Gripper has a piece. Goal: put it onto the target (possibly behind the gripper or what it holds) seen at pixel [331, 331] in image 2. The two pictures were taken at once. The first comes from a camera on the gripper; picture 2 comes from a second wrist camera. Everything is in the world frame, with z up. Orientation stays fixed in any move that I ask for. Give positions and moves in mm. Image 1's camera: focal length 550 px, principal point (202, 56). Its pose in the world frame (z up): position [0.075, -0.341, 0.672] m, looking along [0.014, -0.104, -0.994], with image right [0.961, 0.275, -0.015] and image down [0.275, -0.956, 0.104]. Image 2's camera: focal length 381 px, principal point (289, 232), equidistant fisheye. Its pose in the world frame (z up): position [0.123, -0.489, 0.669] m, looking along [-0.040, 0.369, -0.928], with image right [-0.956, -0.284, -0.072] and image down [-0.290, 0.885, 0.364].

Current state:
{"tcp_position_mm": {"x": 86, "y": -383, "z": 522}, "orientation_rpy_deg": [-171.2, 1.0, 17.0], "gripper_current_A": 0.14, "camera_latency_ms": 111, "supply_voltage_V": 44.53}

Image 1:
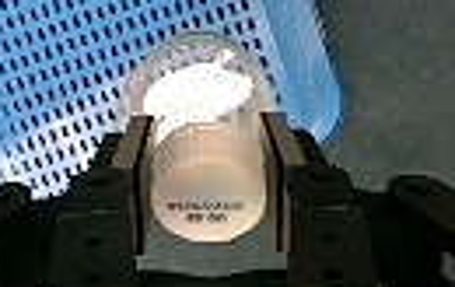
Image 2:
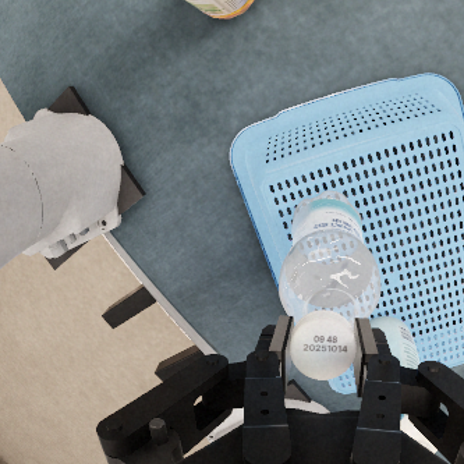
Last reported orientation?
[-171.2, 1.0, 17.0]
